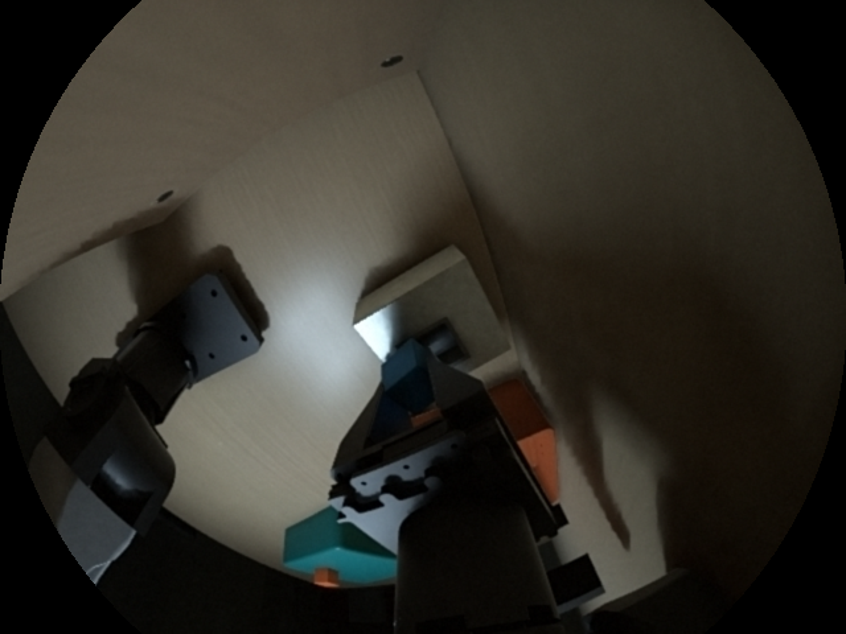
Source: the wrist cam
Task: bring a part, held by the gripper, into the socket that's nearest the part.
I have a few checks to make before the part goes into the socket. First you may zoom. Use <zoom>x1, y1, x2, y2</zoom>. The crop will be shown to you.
<zoom>290, 270, 470, 450</zoom>
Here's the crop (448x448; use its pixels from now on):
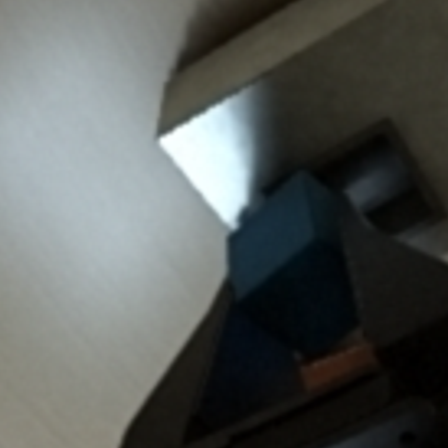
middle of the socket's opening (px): (358, 203)
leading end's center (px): (301, 232)
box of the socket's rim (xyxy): [275, 131, 434, 268]
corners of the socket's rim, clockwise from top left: (275, 191), (382, 131), (434, 214), (335, 268)
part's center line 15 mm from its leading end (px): (307, 267)
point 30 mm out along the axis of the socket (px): (378, 272)
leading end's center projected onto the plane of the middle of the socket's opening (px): (300, 225)
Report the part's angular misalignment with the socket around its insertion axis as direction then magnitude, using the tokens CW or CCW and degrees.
CCW 14
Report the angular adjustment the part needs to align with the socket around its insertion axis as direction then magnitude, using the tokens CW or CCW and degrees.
CW 14
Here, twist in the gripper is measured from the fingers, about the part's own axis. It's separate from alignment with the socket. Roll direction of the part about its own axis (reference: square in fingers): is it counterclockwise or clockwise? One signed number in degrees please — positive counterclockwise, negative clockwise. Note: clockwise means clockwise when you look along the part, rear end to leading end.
14
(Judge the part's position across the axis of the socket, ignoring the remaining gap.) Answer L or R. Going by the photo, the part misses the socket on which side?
L
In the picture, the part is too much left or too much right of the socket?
Too much left
